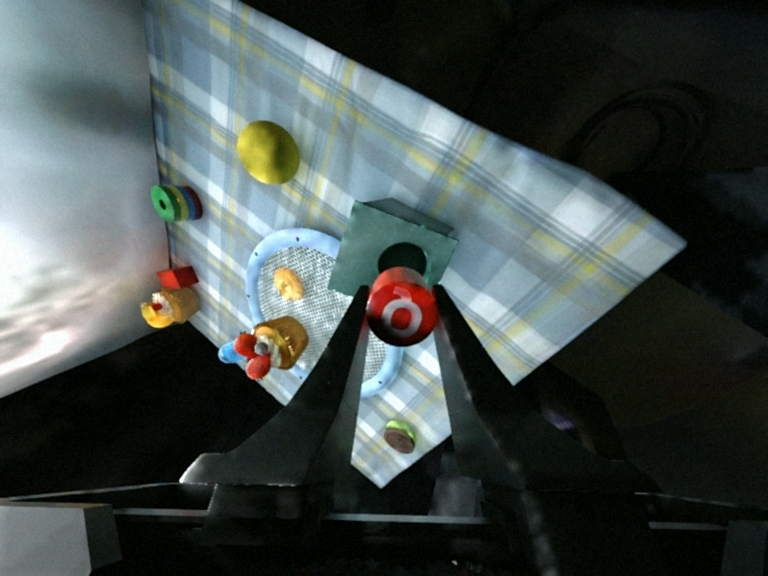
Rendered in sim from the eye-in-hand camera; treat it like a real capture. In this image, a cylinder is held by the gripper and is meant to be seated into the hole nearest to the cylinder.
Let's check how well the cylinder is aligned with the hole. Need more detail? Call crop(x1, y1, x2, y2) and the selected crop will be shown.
crop(320, 210, 460, 350)
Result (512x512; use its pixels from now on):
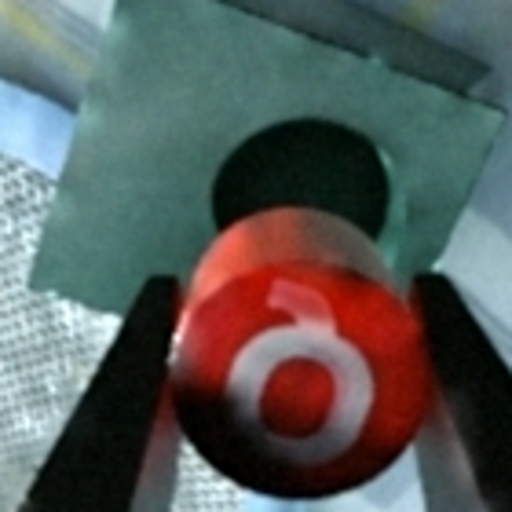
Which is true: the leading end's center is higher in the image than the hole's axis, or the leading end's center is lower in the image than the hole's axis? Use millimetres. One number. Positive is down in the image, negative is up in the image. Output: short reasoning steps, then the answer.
Leading end at (292, 307), hole at (305, 219)
Gap along the axis ≈ 19.3 mm
Pushed straight in, it lands at (287, 270)
Its miss has a component of 51.6 px down in the image
Scale that way ≈ 5.93 px/mm
Offset = 51.6 / 5.93 = 8.7 mm
=> +8.7
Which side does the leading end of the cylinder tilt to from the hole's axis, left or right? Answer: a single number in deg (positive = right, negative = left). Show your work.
Leading end at (292, 307)
20 mm back along its center line: (297, 359)
If it were straight, that would be at (300, 358)
The difference has a component of 2.8 px left
At about 8.22 px/mm, that's 2.8 / 8.22 = 0.3 mm
Its tail end leans asin(0.3 / 20) = 1° that way, so its leading end points right
=> +1
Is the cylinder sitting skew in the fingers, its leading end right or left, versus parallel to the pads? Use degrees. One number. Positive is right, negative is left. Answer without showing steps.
0
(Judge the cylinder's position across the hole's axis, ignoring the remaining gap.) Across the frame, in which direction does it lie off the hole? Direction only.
left
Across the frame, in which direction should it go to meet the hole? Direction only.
right
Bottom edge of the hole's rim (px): (303, 314)
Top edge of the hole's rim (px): (308, 117)
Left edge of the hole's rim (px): (205, 218)
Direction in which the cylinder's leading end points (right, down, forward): [0.04, -0.29, 0.96]
